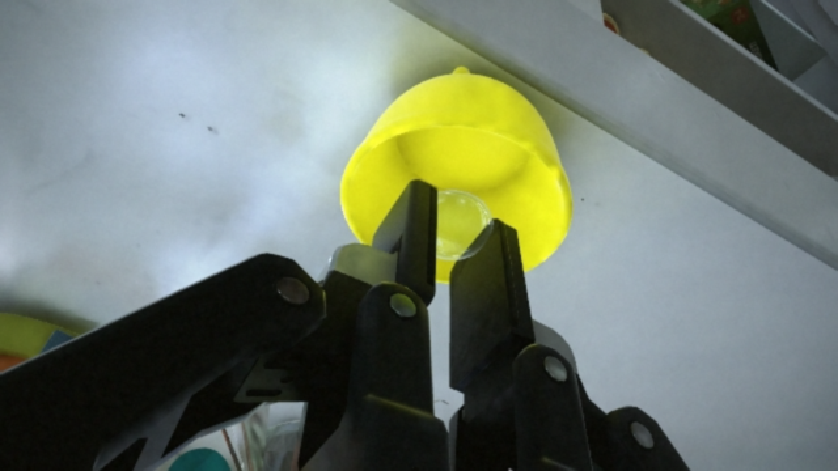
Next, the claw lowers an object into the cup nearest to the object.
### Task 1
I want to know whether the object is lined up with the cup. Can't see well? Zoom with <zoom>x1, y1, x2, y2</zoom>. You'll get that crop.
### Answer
<zoom>240, 0, 700, 460</zoom>
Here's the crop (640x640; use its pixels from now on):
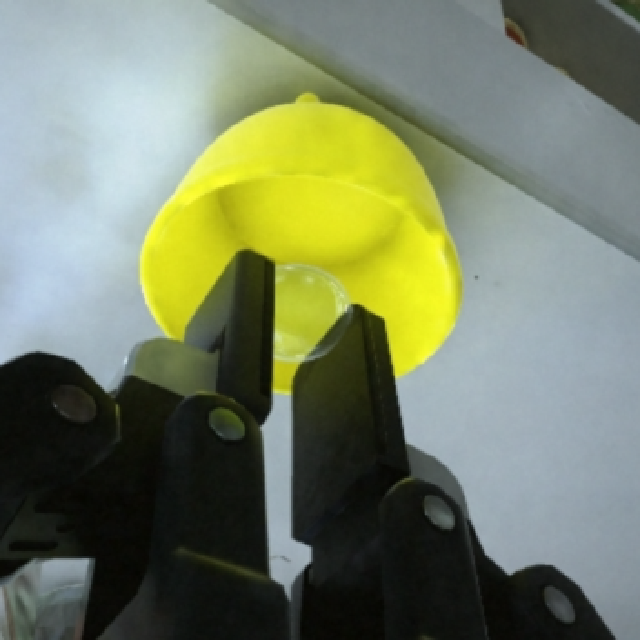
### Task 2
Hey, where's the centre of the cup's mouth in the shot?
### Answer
(296, 299)
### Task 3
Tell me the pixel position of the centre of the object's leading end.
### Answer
(294, 304)
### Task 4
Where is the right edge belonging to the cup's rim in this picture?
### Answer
(446, 320)
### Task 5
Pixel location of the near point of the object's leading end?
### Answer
(300, 259)
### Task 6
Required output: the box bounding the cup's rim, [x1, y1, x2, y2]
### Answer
[150, 176, 450, 390]
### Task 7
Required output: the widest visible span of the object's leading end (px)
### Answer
107
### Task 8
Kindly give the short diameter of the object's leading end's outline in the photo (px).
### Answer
85
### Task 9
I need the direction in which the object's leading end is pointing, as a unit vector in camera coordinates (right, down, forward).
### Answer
[0.04, -0.62, 0.79]
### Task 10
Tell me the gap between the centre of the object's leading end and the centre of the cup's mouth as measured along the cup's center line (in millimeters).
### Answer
5
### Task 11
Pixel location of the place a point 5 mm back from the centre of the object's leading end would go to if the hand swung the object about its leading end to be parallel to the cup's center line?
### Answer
(291, 325)
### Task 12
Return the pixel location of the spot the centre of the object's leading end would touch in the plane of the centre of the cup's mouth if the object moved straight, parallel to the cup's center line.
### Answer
(297, 285)
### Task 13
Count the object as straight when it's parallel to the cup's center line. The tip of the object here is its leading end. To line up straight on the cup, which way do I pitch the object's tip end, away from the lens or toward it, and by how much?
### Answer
Toward the lens, 10°
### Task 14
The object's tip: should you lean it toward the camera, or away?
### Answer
toward
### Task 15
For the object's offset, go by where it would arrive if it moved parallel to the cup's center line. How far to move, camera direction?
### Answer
4 mm away from the camera.
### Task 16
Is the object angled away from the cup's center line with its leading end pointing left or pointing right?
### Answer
left
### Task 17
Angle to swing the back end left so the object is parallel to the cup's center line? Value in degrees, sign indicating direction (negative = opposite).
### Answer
5
